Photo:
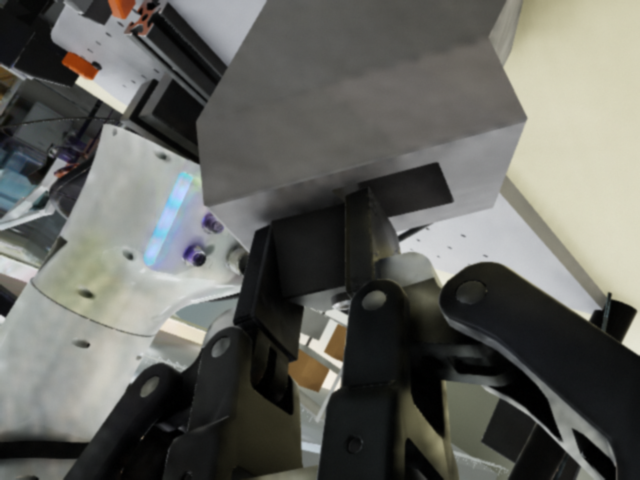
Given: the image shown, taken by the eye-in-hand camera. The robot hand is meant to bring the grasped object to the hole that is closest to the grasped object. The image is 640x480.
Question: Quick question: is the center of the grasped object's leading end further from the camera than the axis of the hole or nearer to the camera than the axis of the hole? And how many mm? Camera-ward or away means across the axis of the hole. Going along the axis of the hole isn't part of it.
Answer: Further, 0.9 mm
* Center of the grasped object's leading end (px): x=329, y=223
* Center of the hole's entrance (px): x=397, y=196
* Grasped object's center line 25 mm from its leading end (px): x=344, y=298
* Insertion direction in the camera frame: [-0.19, -0.89, 0.41]
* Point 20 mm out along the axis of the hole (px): x=415, y=254
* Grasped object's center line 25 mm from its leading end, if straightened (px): x=345, y=297
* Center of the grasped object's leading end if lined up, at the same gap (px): x=399, y=203
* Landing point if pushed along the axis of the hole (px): x=327, y=216
